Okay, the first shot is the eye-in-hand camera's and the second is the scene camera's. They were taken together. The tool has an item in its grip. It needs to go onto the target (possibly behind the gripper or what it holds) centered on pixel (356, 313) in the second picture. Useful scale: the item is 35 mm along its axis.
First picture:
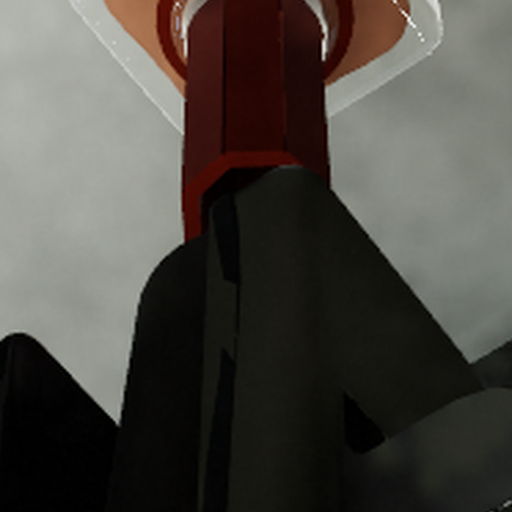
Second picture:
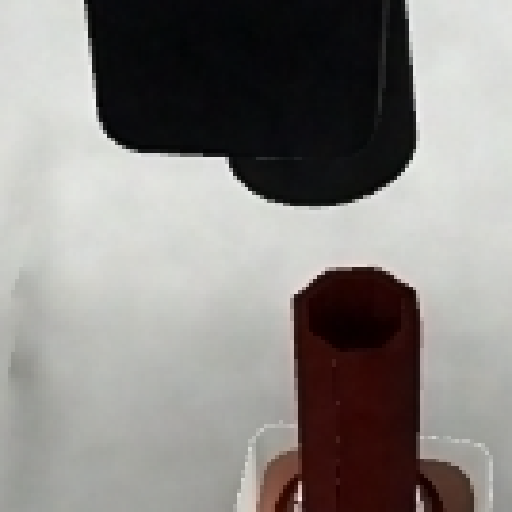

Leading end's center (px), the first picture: (254, 324)
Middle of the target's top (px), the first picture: (256, 214)
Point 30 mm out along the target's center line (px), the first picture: (259, 461)
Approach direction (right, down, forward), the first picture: [0.05, -0.53, 0.85]
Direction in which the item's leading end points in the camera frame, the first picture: [0.09, -0.47, 0.88]
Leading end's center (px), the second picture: (322, 144)
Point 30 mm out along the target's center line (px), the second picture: (353, 66)
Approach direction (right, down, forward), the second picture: [-0.02, 0.69, 0.73]
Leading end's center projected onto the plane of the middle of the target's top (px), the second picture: (326, 296)
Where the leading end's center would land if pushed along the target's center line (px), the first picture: (253, 176)

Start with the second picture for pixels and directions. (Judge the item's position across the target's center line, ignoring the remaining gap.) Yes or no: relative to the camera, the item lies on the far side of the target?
Yes

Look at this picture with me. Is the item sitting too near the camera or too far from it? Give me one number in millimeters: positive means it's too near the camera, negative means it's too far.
-2.3 mm

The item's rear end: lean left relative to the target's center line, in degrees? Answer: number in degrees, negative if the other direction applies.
+5

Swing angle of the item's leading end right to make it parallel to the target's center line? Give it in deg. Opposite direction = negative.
-5

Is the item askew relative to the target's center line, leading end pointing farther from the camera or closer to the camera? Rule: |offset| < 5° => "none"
none

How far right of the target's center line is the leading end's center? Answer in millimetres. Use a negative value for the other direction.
-2.8

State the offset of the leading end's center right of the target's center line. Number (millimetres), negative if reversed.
-2.8
